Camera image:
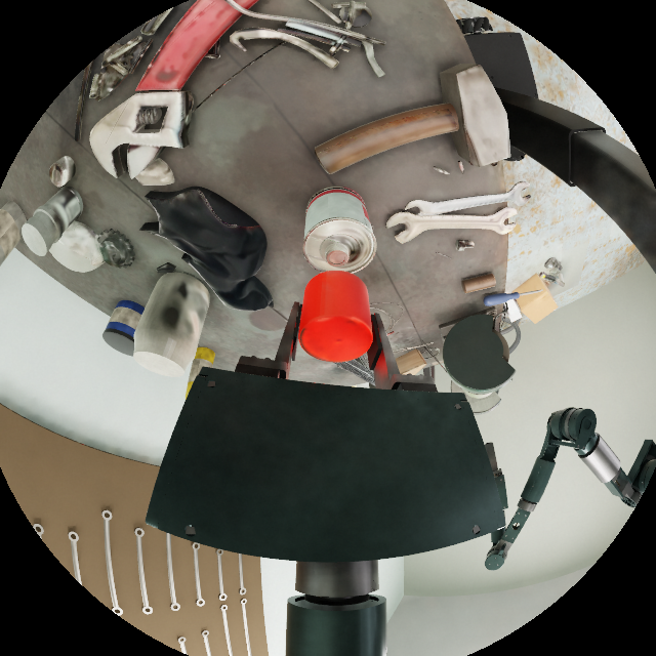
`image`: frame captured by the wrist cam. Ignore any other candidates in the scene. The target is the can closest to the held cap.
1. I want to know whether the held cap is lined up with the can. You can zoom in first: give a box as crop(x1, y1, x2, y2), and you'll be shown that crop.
crop(260, 210, 420, 370)
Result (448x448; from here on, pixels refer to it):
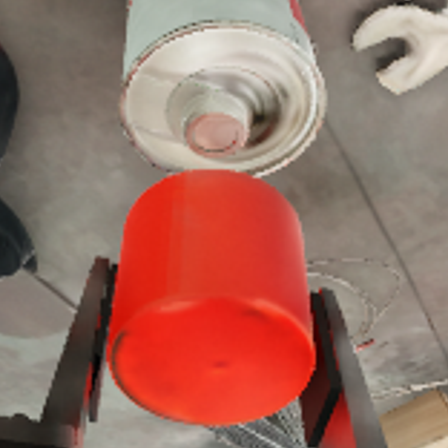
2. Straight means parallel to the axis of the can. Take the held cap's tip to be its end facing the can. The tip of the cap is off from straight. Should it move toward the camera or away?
toward
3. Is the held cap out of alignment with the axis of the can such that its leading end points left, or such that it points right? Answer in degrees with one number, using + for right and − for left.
3
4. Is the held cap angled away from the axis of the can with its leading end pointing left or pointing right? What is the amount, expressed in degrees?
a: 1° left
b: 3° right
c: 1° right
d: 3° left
b
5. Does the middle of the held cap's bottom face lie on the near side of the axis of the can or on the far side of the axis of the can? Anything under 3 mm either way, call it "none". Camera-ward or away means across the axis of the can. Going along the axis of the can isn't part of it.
far side
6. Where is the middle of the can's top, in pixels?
[215, 136]
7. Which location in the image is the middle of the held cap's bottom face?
[212, 242]
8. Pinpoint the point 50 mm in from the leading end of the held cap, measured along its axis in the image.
[210, 365]
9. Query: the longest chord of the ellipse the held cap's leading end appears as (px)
178 px
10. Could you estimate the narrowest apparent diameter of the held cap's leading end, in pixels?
136 px
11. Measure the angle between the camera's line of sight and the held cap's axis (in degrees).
40°
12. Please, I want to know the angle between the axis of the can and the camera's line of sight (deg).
40°
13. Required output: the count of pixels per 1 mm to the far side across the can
2.3
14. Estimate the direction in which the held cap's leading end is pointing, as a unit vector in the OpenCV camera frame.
[0.03, -0.74, 0.67]
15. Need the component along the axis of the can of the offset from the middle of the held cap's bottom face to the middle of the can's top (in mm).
34 mm
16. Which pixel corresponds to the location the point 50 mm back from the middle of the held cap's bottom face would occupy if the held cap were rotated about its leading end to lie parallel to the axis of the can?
[220, 381]
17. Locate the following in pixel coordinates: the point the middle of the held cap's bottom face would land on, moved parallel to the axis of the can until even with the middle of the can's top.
[208, 168]
